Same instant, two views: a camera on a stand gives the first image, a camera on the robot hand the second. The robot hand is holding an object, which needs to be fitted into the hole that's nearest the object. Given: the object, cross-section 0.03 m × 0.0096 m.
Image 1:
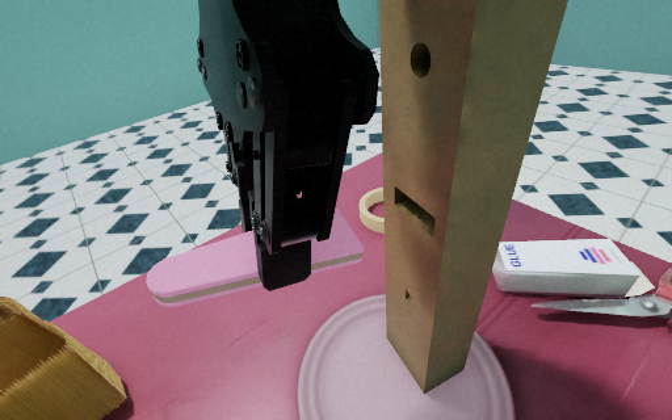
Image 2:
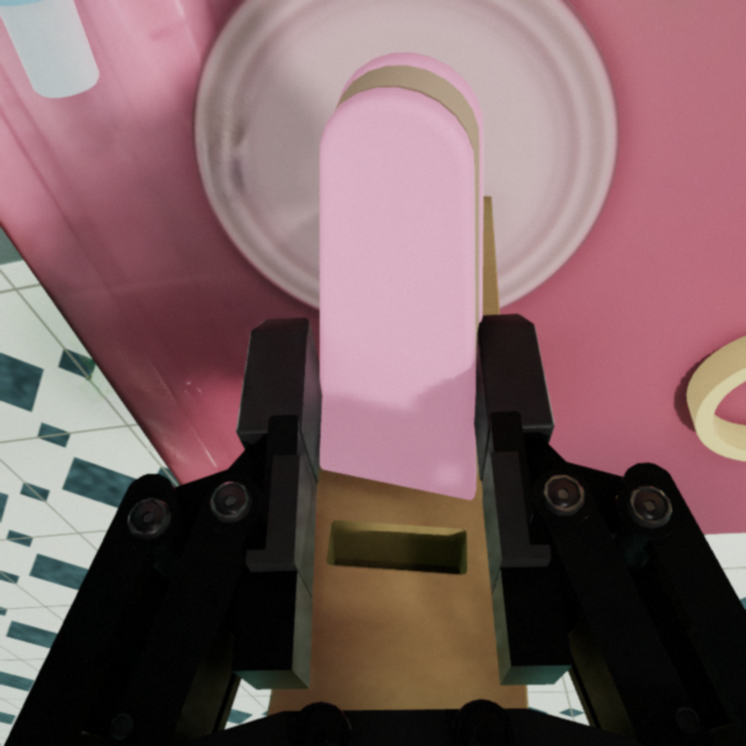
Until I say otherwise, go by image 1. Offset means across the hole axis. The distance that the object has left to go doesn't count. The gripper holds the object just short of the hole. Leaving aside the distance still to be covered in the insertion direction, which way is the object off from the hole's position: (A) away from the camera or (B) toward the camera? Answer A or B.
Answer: B
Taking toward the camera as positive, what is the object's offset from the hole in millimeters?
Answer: 2 mm
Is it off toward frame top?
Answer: Yes
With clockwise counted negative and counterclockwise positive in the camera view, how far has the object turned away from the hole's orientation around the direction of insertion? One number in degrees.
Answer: -9.3°
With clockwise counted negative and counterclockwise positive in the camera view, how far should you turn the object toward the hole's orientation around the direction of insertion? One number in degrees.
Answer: +9.3°
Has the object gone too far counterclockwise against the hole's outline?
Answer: No
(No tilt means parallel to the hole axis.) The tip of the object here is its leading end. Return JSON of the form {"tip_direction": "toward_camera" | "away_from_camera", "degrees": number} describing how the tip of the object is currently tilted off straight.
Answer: {"tip_direction": "away_from_camera", "degrees": 5.9}
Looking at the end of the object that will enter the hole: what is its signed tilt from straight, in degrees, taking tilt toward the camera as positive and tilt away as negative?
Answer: -5.9°
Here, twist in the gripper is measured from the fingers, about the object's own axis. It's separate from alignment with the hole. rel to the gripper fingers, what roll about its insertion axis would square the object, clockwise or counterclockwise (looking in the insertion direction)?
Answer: counterclockwise
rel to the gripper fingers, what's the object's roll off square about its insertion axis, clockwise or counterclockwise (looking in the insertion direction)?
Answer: clockwise
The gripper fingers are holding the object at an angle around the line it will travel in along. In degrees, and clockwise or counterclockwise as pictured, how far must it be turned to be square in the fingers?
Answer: 14.1 degrees, counterclockwise
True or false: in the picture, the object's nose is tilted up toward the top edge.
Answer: False
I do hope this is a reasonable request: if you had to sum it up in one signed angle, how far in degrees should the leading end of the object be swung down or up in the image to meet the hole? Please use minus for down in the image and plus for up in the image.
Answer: +5.6°
